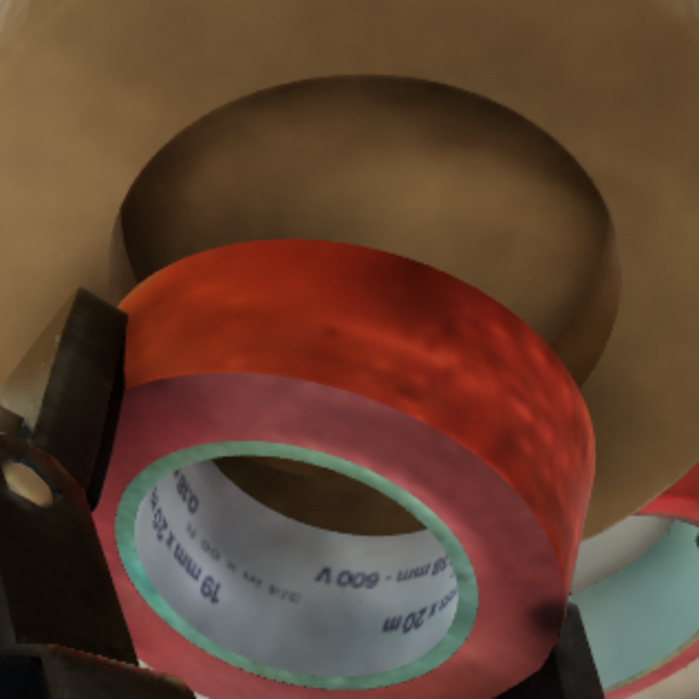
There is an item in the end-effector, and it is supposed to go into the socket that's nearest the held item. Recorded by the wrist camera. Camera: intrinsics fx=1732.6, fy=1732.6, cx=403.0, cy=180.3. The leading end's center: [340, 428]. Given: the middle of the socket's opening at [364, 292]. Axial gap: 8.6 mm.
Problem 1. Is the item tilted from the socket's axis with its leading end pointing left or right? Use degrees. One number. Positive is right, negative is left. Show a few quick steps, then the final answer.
Leading end at [340, 428]
10 mm back along its center line: [319, 500]
If it were straight, that would be at [339, 495]
The difference has a component of 20.1 px left
At about 10.06 px/mm, that's 20.1 / 10.06 = 2.0 mm
Its rear end leans asin(2.0 / 10) = 12° that way, so its leading end points right
=> 12

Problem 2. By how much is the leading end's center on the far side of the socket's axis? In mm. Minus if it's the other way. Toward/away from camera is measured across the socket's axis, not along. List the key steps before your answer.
Leading end at [340, 428], socket at [364, 292]
Gap along the axis ≈ 8.6 mm
Pushed straight in, it lands at [341, 375]
Its miss has a component of 83.8 px away from the camera
Scale that way ≈ 7.4 px/mm
Offset = 83.8 / 7.4 = 11.3 mm
=> 11.3

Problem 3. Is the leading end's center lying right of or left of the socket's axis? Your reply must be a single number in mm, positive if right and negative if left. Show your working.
Leading end at [340, 428], socket at [364, 292]
Gap along the axis ≈ 8.6 mm
Pushed straight in, it lands at [341, 375]
Its miss has a component of 22.3 px left
Scale that way ≈ 9.39 px/mm
Offset = 22.3 / 9.39 = 2.4 mm
=> -2.4

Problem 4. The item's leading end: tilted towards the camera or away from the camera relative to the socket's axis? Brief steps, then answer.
If it were straight, the item would be seen about 41° from end-on
It's seen about 47° from end-on
Its rear end leans 47 - 41 = 6° away from the camera, so its leading end points towards the camera
=> Towards
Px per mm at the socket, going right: 9.6
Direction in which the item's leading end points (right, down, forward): [0.18, -0.60, 0.78]
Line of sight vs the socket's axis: 37°
